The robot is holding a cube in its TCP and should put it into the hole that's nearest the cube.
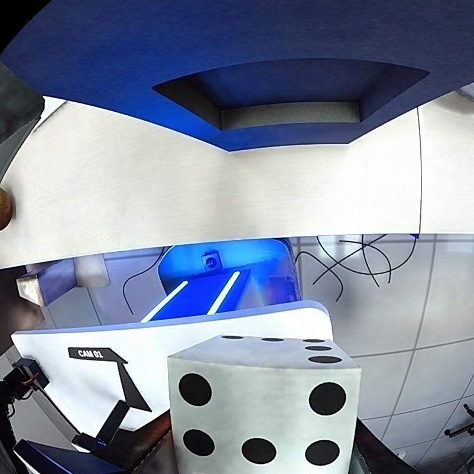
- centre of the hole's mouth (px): (291, 102)
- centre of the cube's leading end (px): (269, 346)
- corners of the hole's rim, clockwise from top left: (147, 87), (433, 72), (360, 122), (221, 131)
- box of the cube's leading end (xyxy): [165, 333, 363, 366]
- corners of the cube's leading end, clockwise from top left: (165, 354), (219, 333), (330, 337), (363, 366)
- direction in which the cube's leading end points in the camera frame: [0.03, -0.99, 0.13]
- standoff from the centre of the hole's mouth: 86.9 mm
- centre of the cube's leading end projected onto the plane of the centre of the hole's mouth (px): (244, 101)

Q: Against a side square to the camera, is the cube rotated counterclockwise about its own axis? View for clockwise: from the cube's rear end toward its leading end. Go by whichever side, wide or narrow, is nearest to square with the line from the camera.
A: yes

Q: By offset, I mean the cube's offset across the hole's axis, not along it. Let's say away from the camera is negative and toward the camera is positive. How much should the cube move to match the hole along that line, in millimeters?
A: -4.8 mm

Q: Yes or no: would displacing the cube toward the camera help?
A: No

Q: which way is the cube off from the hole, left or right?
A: left

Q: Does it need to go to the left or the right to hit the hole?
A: right

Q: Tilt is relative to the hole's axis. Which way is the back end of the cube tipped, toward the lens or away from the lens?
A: Toward the lens

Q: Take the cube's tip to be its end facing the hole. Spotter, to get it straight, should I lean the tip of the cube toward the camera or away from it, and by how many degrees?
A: Toward the camera, 28°
